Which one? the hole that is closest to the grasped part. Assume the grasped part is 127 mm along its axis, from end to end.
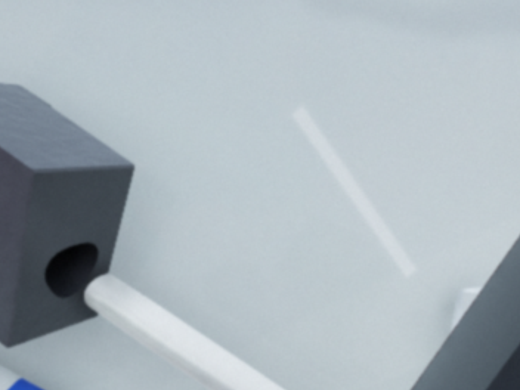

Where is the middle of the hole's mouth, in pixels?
(72, 269)

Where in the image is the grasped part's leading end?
(95, 288)

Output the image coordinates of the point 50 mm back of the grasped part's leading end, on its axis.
(227, 378)

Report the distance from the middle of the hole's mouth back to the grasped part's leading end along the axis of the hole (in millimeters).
1.2 mm

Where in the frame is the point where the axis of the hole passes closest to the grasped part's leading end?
(75, 272)

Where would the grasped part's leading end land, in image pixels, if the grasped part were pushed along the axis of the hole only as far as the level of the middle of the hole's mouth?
(92, 286)

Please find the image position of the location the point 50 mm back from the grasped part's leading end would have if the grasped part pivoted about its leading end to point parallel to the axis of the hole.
(220, 379)

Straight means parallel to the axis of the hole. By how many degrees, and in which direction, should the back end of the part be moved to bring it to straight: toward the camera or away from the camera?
9°, toward the camera

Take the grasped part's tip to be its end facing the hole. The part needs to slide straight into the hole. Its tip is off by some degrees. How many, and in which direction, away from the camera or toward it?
9 degrees, toward the camera.

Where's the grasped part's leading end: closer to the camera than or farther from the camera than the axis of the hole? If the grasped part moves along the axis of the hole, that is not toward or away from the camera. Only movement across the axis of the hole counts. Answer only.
farther
